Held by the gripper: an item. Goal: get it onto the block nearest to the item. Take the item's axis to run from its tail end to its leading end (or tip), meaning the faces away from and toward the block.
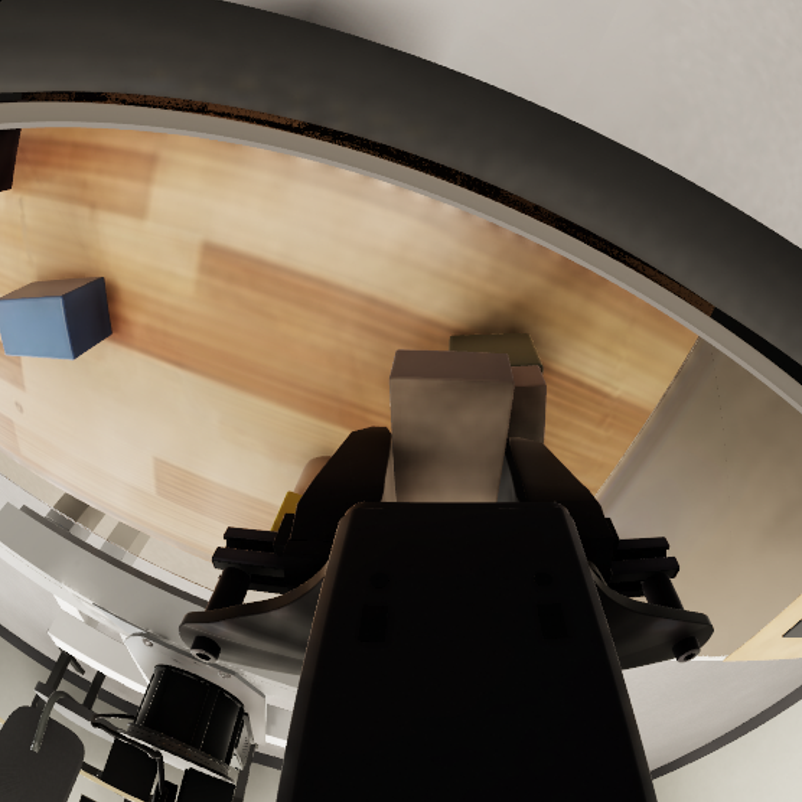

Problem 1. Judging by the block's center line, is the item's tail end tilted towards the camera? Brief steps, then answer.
If it were straight, the item would be seen about 34° from end-on
It's seen about 39° from end-on
Its tail end leans 39 - 34 = 5° away from the camera, so its leading end points towards the camera
Answer: No
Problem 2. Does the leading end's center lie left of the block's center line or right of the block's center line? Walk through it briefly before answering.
Leading end at (447, 442), block at (496, 432)
Gap along the axis ≈ 3.6 mm
Pushed straight on, it lands at (448, 435)
Its miss has a component of 49.1 px left
Scale that way ≈ 3.38 px/mm
Offset = 49.1 / 3.38 = 14.5 mm
Answer: Left
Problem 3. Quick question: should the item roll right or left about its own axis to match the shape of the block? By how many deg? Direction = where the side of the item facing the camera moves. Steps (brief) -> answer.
Across its leading end, its midline runs from (398, 440) to (496, 444)
Matched to the block, that would run from (399, 445) to (496, 439)
So it's rolled about 6° right
Answer: Left, 6°
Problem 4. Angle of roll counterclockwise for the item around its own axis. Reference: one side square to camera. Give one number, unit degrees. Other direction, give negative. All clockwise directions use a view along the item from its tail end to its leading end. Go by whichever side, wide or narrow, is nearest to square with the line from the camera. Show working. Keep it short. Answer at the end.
Across its leading end, its midline runs from (398, 440) to (496, 444)
Square to the camera, that would run from (398, 442) to (496, 442)
So it's rolled about 2° clockwise
Answer: -2
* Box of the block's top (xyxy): [442, 384, 548, 474]
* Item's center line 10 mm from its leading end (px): (447, 465)
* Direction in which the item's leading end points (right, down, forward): [-0.03, -0.59, 0.80]
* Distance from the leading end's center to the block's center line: 14.5 mm
